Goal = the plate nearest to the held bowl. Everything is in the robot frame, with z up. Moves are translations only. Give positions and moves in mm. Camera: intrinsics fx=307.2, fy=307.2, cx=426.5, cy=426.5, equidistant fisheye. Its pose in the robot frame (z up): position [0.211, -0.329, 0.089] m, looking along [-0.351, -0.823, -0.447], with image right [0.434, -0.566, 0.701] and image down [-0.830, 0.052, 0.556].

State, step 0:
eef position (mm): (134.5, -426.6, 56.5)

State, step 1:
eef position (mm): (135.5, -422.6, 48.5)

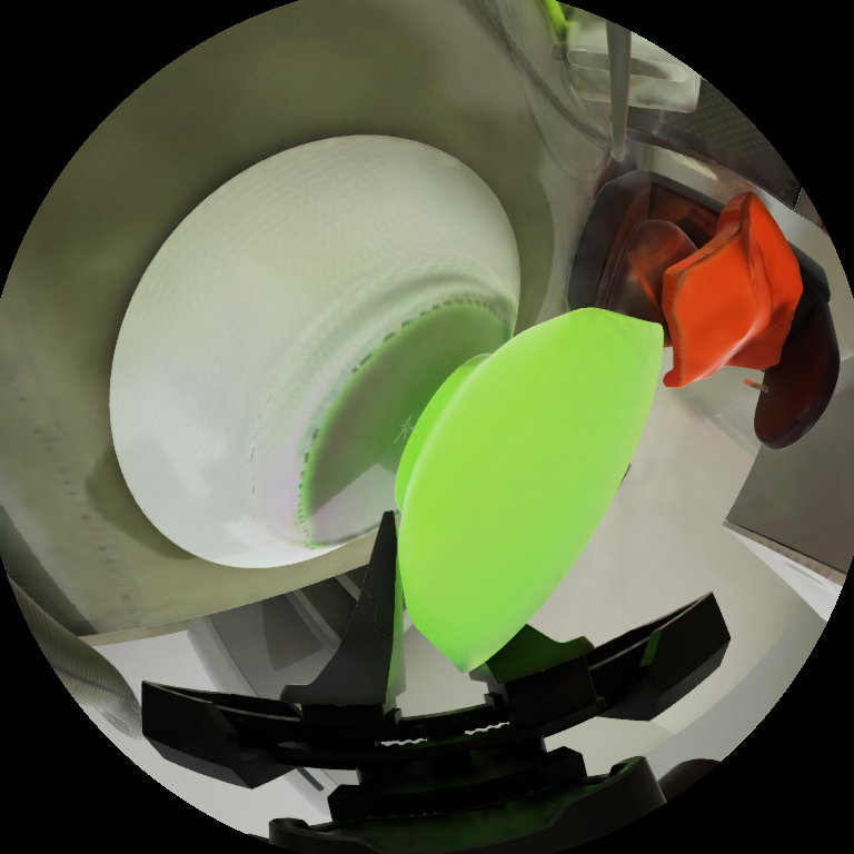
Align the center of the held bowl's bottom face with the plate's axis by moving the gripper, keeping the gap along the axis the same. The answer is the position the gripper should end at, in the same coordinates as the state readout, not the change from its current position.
(133.4, -402.6, 48.5)
